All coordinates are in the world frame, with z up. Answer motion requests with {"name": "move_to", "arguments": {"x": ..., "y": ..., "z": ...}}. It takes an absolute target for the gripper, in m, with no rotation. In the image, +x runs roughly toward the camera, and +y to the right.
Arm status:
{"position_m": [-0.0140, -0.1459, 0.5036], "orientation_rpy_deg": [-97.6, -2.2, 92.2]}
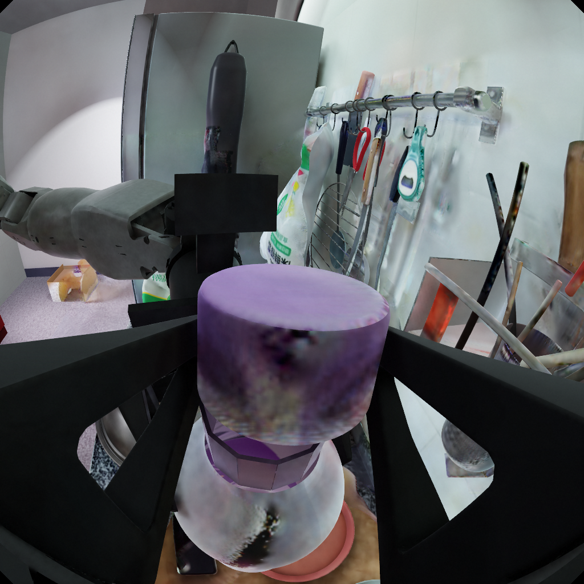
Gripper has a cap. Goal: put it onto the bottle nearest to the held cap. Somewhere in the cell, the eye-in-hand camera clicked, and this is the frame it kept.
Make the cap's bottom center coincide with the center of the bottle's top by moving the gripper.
{"name": "move_to", "arguments": {"x": -0.0140, "y": -0.1501, "z": 0.4913}}
